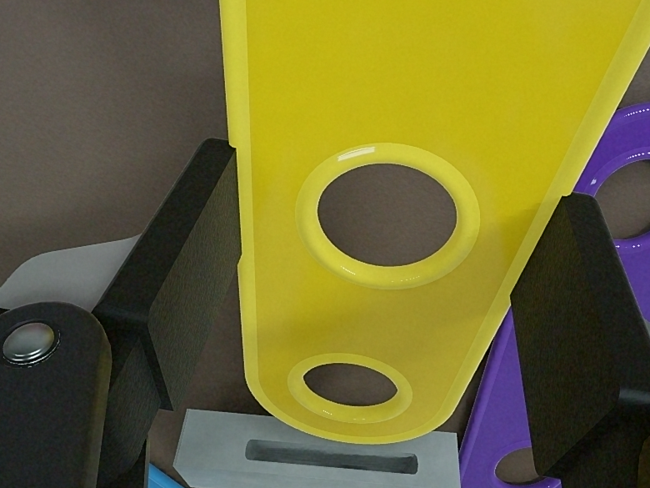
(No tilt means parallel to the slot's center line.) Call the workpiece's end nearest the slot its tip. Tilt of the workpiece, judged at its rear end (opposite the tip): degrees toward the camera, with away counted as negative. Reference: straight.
-10°
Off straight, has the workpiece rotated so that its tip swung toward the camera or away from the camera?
Toward the camera
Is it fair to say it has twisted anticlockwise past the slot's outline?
No
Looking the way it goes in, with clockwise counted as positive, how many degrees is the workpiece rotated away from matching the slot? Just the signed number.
+5
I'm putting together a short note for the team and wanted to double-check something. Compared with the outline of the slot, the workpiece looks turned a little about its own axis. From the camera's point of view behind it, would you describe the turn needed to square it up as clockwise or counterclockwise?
Counterclockwise
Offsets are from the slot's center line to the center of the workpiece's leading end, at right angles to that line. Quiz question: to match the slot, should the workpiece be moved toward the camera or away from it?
Toward it
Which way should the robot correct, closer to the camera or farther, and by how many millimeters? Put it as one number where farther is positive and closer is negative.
-2.4 mm
